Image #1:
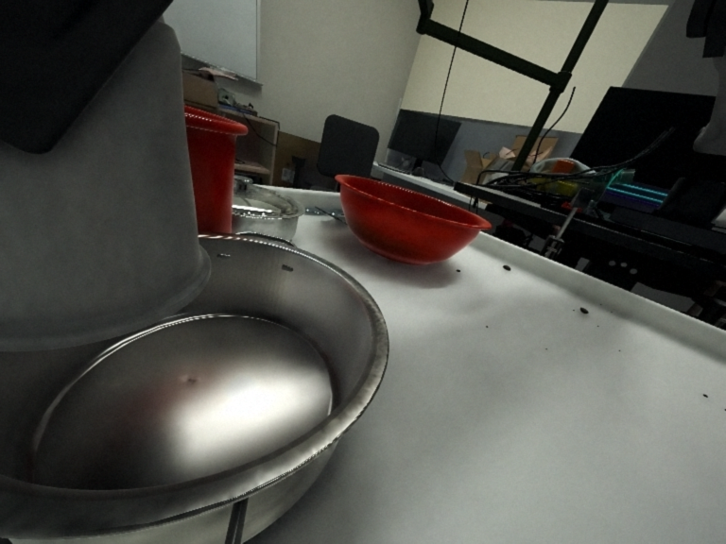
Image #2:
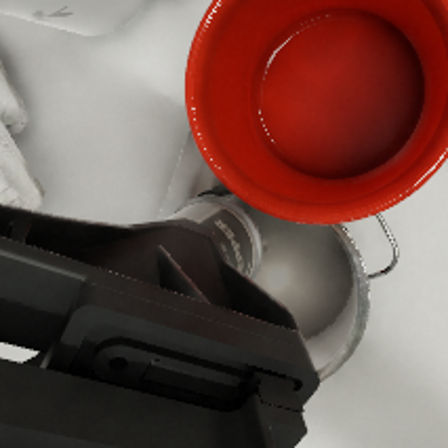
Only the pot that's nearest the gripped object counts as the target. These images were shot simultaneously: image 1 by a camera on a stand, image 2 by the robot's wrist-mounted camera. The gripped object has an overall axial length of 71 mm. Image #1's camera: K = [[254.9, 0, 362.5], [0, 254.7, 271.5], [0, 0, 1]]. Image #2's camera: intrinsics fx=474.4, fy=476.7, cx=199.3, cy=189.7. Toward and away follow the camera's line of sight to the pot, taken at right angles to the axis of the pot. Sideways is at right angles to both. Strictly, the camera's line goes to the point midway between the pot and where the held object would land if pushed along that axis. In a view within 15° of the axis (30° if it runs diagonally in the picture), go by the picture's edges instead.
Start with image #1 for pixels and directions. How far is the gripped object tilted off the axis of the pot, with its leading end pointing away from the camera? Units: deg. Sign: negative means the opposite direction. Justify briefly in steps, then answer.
Leading end at (97, 274)
20 mm back along its center line: (71, 191)
If it were straight, that would be at (80, 189)
The difference has a component of 2.9 px towards the camera
At about 1.72 px/mm, that's 2.9 / 1.72 = 1.7 mm
Its back end leans asin(1.7 / 20) = 5° that way, so its leading end points away from the camera
=> 5
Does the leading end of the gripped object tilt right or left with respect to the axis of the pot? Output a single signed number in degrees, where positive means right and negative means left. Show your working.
Leading end at (97, 274)
20 mm back along its center line: (71, 191)
If it were straight, that would be at (80, 189)
The difference has a component of 7.7 px left
At about 7.46 px/mm, that's 7.7 / 7.46 = 1.0 mm
Its back end leans asin(1.0 / 20) = 3° that way, so its leading end points right
=> 3
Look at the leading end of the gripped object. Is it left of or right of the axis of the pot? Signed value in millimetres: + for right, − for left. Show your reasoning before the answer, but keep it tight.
Leading end at (97, 274), pot at (223, 298)
Gap along the axis ≈ 4.9 mm
Pushed straight in, it lands at (100, 292)
Its miss has a component of 121.0 px left
Scale that way ≈ 4.8 px/mm
Offset = 121.0 / 4.8 = 25.2 mm
=> -25.2
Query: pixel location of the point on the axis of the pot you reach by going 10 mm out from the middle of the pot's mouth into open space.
(224, 267)
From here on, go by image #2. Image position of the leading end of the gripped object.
(213, 245)
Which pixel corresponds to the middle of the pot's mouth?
(253, 290)
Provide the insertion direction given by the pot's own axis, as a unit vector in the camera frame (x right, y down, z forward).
[0.34, -0.14, 0.93]
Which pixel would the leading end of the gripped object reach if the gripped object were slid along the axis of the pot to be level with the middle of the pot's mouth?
(217, 243)
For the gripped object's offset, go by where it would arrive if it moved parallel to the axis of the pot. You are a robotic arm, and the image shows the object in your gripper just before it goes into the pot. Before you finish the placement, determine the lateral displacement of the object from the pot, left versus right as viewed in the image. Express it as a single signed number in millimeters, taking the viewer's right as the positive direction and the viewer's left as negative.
-17.0 mm
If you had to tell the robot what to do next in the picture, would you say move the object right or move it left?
I'd say move it right.
